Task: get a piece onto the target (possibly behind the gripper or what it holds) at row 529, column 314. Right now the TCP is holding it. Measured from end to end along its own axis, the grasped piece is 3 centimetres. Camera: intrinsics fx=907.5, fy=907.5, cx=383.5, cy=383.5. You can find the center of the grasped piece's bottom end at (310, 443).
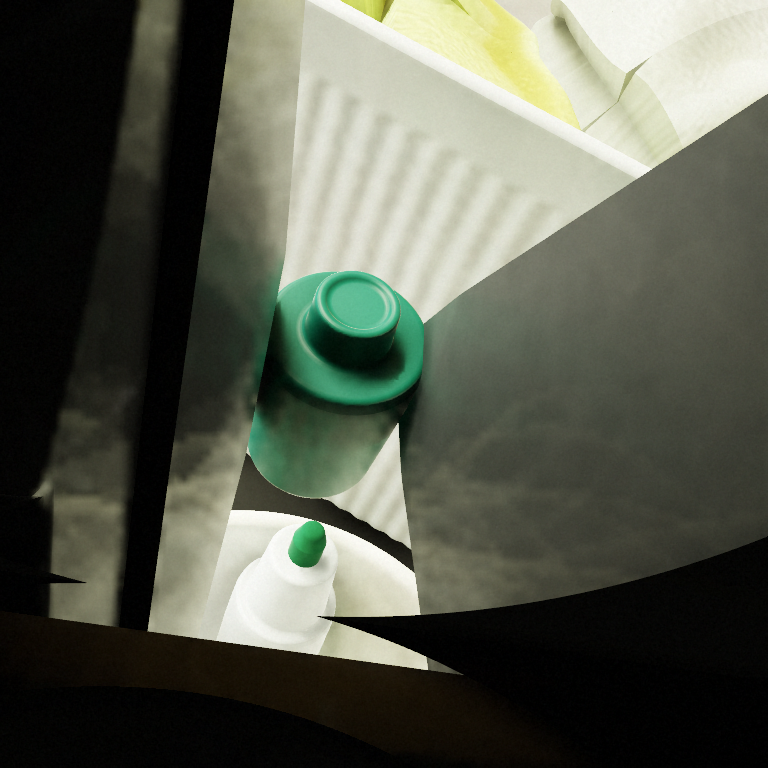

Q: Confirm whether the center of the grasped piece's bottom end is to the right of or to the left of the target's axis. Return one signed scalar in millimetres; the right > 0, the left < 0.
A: -5.5
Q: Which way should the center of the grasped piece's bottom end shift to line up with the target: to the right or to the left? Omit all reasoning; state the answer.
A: right
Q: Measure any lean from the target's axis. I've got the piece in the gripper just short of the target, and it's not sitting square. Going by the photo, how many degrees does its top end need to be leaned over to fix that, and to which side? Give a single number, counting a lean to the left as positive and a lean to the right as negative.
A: -3°
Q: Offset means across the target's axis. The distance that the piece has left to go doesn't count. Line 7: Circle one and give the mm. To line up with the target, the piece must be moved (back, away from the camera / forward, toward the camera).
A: Forward, toward the camera, 1.0 mm
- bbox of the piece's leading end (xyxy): [246, 390, 372, 500]
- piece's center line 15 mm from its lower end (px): (331, 378)
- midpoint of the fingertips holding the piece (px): (333, 345)
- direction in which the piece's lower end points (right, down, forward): [-0.22, 0.57, 0.79]
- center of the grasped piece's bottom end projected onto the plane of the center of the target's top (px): (283, 509)
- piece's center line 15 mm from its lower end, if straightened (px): (337, 379)
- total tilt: 3°
